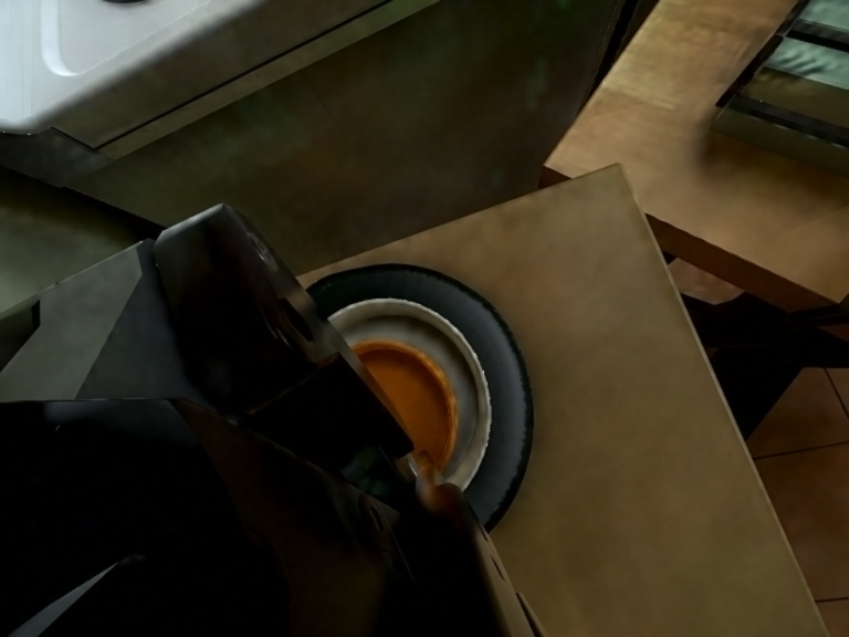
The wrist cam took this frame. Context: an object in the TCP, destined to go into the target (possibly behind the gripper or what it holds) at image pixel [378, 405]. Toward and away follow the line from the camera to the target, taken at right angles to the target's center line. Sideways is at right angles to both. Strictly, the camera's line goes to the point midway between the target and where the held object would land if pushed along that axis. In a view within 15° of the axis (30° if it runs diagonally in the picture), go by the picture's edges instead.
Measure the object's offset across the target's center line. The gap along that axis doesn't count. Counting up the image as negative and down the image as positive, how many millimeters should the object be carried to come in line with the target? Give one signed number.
-4.8 mm
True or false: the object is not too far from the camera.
True
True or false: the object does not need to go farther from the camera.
False
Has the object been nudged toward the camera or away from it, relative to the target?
Toward it
